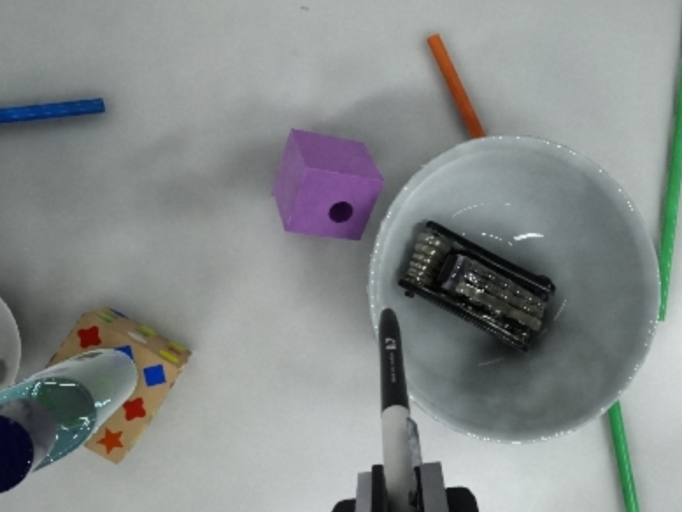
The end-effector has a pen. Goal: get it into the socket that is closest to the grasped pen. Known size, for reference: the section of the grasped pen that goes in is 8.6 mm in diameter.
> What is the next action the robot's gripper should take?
Swing the pen's rear end 9 degrees right and 22 degrees farther from the camera, pivoting on its leading end. Shift the pen 2 mm left and 4 mm closer to the camera. Then guide it straight in.
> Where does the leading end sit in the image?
(387, 307)
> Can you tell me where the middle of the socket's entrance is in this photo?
(340, 212)
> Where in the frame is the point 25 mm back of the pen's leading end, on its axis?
(389, 336)
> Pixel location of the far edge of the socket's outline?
(344, 221)
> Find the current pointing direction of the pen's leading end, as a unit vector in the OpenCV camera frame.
[-0.04, -0.36, 0.93]
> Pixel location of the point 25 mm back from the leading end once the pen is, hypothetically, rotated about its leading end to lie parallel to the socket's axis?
(406, 350)
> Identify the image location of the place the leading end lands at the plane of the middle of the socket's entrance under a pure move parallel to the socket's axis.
(346, 216)
